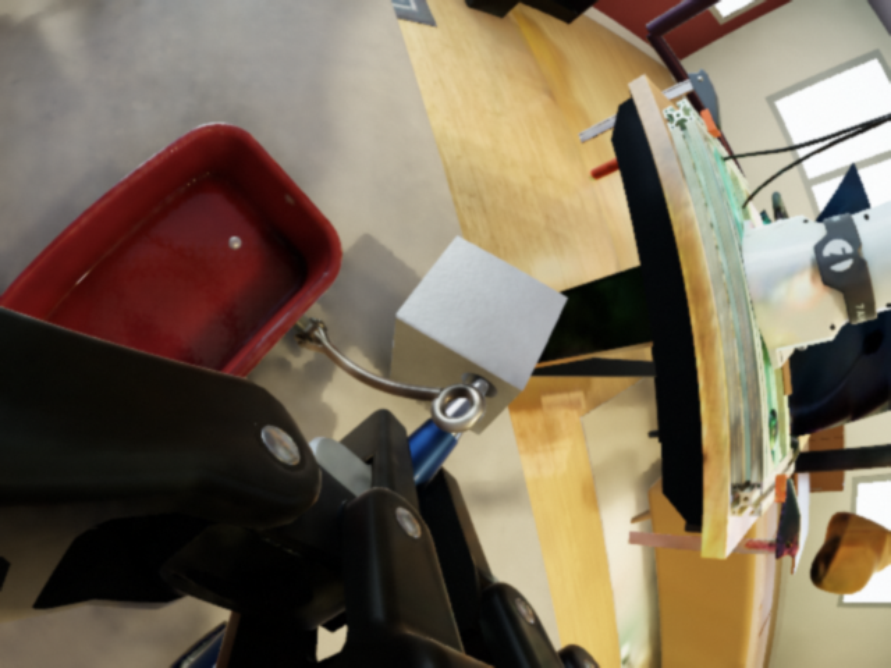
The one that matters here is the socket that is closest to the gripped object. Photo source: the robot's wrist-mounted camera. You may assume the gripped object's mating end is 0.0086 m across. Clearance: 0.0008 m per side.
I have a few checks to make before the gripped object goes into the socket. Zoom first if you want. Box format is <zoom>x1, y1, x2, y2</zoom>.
<zoom>340, 280, 580, 520</zoom>
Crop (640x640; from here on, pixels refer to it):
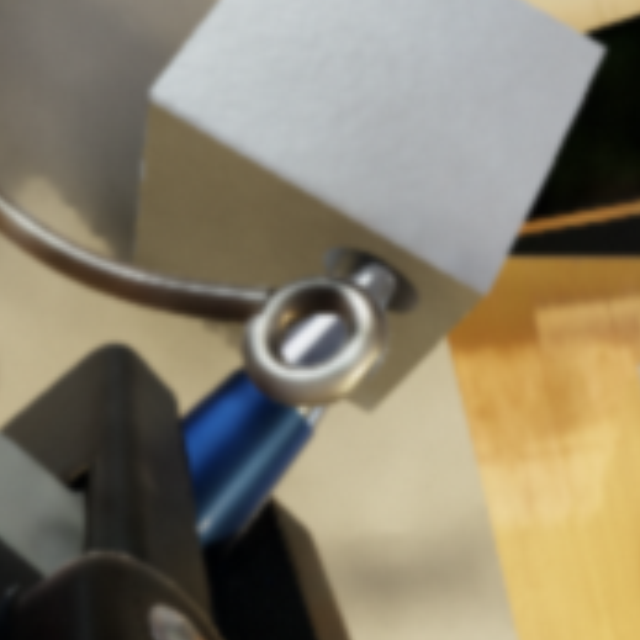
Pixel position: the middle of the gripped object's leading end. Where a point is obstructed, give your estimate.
(383, 273)
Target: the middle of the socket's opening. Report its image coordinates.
(371, 280)
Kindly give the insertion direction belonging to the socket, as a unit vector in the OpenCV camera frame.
[0.49, -0.73, 0.47]
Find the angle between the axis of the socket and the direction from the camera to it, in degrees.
65 degrees
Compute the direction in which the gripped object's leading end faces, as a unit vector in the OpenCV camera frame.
[0.63, -0.67, 0.39]
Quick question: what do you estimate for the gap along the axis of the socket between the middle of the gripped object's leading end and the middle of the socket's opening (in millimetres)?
2 mm
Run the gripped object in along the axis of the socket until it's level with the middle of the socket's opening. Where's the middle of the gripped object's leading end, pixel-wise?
(396, 252)
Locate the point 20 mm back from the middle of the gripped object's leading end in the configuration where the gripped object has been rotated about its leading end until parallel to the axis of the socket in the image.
(271, 467)
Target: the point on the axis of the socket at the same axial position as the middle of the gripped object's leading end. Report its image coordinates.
(359, 300)
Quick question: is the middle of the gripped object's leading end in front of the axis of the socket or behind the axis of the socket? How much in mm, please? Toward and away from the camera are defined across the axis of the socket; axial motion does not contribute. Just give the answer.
in front, 8 mm
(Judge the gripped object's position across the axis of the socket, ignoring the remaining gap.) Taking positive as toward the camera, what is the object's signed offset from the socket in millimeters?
+8 mm
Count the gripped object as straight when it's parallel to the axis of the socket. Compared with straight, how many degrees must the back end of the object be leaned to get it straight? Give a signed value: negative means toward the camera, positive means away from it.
-3°
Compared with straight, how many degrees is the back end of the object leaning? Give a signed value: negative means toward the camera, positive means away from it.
+3°
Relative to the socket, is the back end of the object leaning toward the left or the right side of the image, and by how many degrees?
Toward the left side, 10 degrees
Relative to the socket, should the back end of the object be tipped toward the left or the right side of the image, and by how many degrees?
Toward the right side, 10 degrees
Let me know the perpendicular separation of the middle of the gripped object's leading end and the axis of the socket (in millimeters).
8 mm
